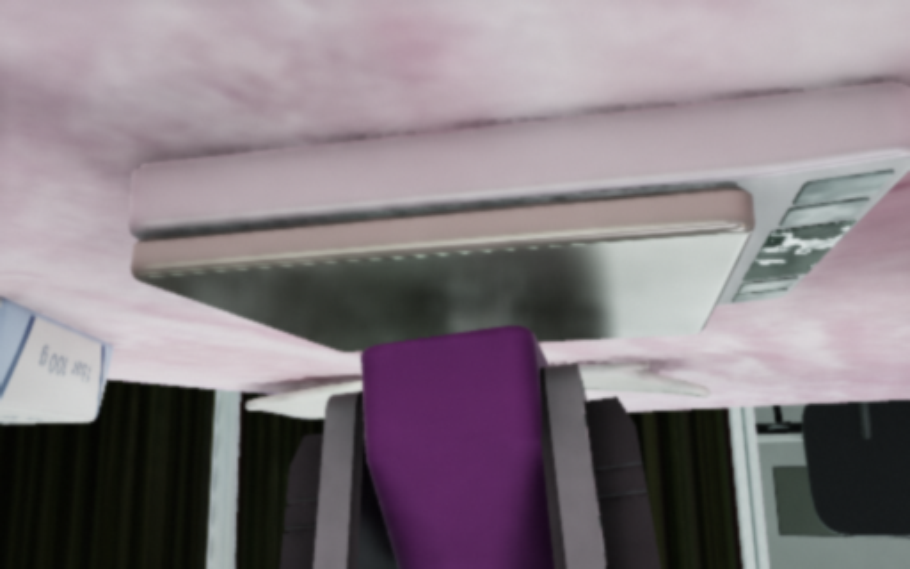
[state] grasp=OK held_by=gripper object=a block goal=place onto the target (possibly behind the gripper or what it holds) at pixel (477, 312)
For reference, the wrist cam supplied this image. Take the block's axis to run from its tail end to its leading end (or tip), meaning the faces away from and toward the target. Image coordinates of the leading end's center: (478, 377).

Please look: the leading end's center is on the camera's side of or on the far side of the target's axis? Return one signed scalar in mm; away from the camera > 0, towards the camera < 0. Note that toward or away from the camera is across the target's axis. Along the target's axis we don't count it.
-8.5
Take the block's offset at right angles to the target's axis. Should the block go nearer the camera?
No
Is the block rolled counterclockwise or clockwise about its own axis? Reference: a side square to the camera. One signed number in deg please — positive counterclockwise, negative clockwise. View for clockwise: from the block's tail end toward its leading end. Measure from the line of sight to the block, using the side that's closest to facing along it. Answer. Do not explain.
+9.3
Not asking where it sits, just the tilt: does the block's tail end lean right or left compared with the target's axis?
right
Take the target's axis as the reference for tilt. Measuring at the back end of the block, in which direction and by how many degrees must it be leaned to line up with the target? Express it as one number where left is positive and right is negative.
+4.0°
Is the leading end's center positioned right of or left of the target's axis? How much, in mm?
left, 0.2 mm
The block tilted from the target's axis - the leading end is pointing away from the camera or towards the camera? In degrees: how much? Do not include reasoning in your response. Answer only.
away, 7.2 degrees
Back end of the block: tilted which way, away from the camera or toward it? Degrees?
Toward the camera, 7.2°
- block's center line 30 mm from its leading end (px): (494, 545)
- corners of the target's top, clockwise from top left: (112, 276), (766, 226), (703, 335), (339, 353)
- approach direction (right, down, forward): [-0.02, -0.98, 0.21]
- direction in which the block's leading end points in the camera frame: [-0.09, -0.94, 0.33]
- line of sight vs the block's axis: 77.3 degrees
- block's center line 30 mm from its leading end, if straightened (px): (482, 545)
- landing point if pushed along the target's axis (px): (476, 304)
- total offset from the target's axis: 8.5 mm
